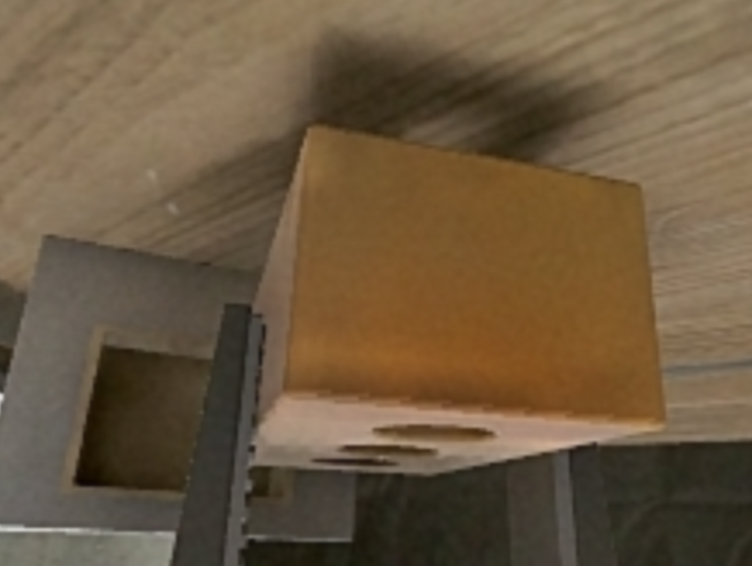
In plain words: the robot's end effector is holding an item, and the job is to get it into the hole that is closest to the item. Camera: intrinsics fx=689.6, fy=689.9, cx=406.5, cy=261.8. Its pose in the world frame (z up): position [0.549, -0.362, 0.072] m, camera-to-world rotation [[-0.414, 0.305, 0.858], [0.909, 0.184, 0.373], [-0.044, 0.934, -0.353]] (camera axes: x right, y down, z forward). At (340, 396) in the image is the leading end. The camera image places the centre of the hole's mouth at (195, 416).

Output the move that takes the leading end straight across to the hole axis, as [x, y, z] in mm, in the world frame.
[0.0, -32.3, 4.6]
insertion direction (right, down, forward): [-0.41, 0.30, 0.86]
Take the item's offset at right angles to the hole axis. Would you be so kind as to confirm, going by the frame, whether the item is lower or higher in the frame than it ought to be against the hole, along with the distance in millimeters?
Higher, 3 mm
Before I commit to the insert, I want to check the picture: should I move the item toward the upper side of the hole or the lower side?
Move it toward the lower side in the picture.
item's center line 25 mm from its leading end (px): (362, 379)
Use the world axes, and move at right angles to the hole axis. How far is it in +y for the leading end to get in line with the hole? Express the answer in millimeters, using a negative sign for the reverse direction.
-32
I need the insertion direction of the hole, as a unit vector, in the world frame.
[1.00, 0.00, 0.00]
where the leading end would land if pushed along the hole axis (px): (305, 411)
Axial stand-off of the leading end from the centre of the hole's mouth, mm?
Unclear from nearly end-on: roughly 24 to 46 mm. A side view would settle it.
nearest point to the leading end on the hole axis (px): (215, 400)
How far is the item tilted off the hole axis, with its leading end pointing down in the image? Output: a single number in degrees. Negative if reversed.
1.1
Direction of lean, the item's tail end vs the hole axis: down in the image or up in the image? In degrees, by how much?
1.1 degrees up
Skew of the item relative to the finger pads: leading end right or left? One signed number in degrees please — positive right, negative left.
-0.1
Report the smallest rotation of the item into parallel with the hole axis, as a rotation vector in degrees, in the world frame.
[0, 1, -8]
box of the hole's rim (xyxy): [72, 331, 297, 498]
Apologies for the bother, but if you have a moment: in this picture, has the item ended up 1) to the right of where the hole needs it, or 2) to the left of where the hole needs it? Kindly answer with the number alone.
1
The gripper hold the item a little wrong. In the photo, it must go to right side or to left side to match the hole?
Left side
